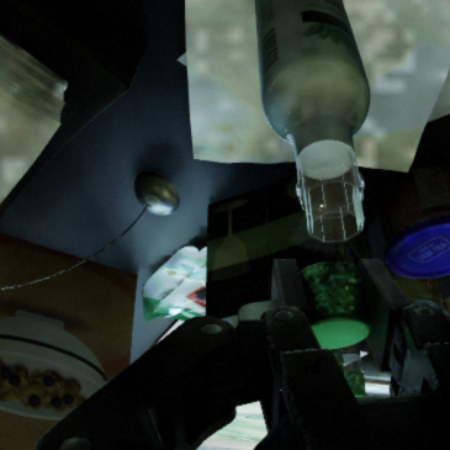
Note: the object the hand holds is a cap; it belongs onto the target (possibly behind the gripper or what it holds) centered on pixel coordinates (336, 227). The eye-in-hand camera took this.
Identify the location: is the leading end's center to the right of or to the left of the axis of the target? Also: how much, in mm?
left, 5.4 mm

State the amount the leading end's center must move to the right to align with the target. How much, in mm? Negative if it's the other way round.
5.4

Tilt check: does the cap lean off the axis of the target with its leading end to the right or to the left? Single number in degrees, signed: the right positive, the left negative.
-2

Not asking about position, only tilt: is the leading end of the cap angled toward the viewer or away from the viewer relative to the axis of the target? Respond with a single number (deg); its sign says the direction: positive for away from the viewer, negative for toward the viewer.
2

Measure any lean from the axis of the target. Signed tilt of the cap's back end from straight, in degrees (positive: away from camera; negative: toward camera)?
-2°

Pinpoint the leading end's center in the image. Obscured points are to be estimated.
(327, 281)

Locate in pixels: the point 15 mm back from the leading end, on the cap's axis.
(333, 321)

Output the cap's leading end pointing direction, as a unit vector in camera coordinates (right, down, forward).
[-0.04, -0.81, 0.58]

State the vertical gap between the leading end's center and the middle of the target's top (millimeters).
20.8 mm

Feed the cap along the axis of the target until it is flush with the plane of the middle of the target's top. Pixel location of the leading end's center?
(321, 229)

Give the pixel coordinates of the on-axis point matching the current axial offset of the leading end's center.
(343, 278)

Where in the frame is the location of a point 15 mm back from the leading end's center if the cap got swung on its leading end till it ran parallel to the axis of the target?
(331, 322)

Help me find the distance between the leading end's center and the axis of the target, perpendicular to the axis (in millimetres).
5.4 mm
